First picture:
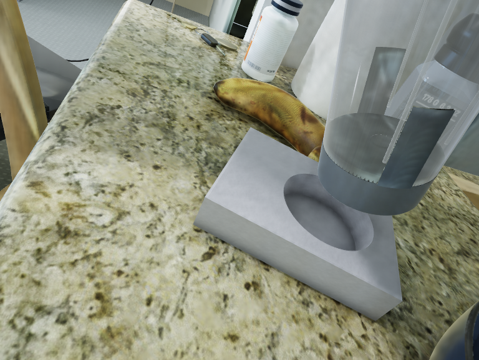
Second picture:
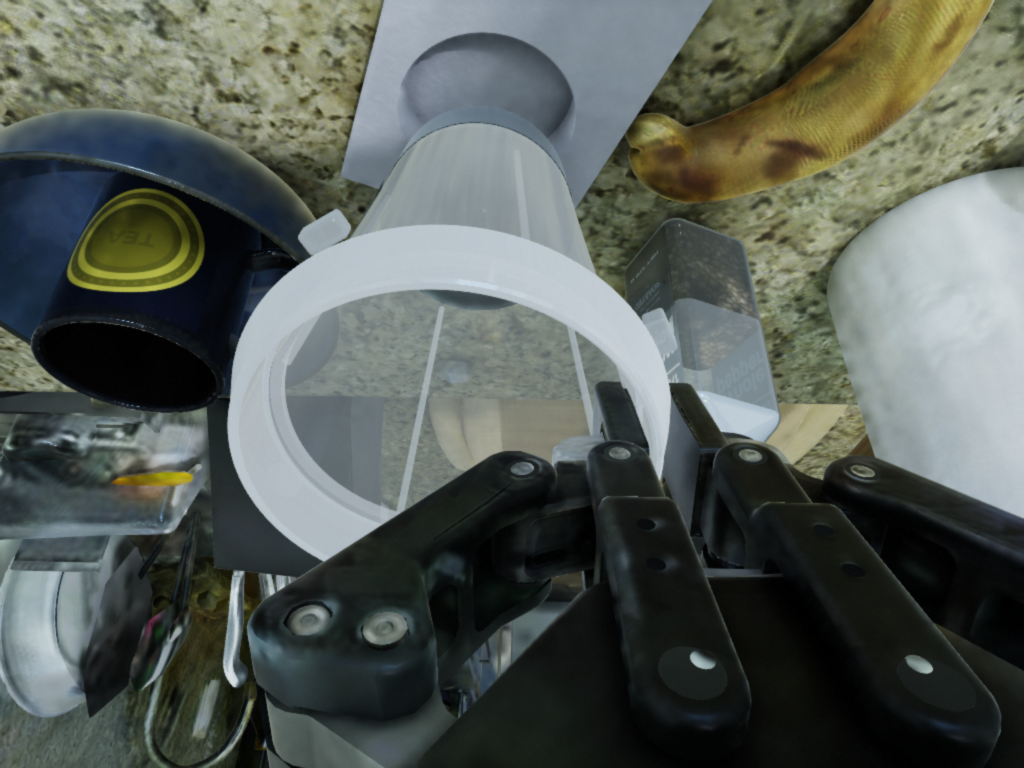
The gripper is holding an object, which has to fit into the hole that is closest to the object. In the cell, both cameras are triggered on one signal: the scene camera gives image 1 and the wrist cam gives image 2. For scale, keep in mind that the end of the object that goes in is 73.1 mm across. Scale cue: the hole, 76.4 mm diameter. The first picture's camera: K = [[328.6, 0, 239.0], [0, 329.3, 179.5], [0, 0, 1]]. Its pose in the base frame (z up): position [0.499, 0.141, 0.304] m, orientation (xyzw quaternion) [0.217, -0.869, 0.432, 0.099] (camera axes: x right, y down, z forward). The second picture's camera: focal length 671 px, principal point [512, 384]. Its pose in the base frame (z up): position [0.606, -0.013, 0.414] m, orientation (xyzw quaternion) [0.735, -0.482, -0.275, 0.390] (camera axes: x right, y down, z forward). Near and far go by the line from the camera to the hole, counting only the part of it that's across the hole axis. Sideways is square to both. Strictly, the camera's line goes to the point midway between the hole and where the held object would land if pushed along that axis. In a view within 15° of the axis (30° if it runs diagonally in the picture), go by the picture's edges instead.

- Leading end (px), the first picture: [367, 179]
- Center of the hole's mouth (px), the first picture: [328, 208]
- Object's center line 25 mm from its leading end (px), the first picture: [378, 150]
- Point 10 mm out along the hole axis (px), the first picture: [336, 199]
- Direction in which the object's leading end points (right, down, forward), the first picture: [-0.04, 0.75, 0.66]
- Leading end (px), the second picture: [481, 193]
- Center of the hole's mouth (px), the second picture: [486, 119]
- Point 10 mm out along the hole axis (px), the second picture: [485, 134]
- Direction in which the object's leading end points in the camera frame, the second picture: [0.01, -0.62, 0.79]
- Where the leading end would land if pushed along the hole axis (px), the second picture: [485, 139]
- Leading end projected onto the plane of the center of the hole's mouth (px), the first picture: [340, 212]
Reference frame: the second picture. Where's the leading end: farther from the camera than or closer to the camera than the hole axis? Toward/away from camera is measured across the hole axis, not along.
Farther
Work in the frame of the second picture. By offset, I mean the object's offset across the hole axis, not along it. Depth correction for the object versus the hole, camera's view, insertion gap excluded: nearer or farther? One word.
nearer
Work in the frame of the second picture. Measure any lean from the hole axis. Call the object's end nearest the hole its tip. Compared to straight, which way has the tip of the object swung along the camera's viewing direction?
Away from the camera
